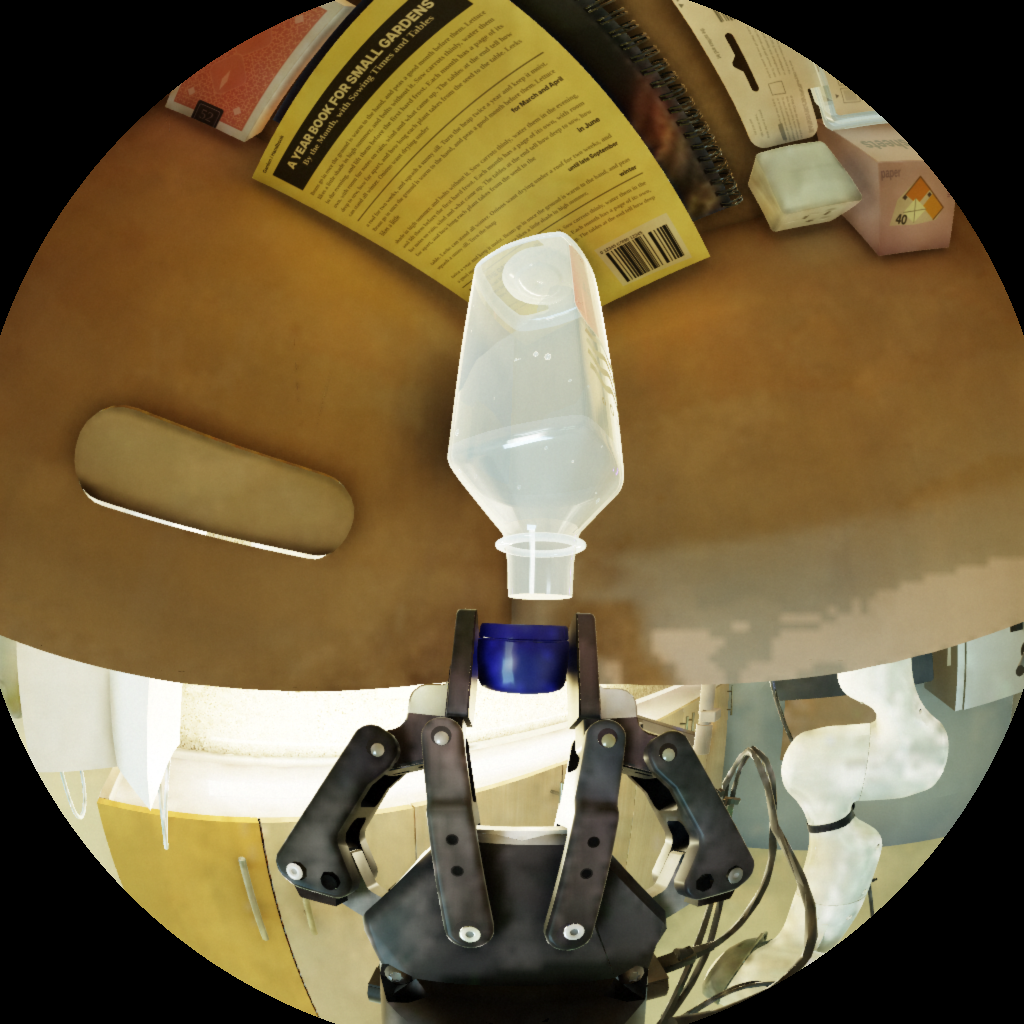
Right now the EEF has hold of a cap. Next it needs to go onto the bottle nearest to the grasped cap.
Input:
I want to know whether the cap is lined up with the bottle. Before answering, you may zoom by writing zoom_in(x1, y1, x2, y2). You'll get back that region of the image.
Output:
zoom_in(450, 540, 640, 730)
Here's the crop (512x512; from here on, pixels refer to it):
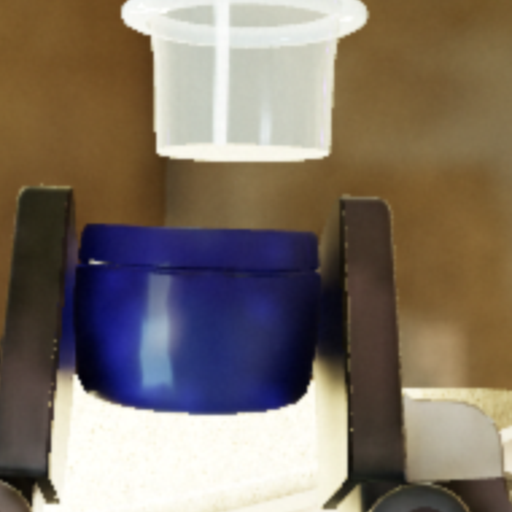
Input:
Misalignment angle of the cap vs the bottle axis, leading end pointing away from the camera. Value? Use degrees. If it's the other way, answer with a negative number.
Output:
-1
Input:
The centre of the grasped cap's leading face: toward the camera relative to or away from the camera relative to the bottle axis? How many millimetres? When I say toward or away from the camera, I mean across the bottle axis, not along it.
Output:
Hard to tell from this view: probably between 13 mm toward and 3 mm away. I'd look again from closer, or from another side.
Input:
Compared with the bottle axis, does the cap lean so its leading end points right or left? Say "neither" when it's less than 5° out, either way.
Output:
neither
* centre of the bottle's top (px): (242, 154)
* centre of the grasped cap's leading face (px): (200, 228)
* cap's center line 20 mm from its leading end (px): (193, 382)
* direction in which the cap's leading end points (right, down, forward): [0.04, -0.95, 0.30]
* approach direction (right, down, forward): [0.03, -0.95, 0.32]
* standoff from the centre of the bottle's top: 10 mm
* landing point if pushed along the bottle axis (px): (202, 151)
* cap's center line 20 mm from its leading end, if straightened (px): (195, 382)
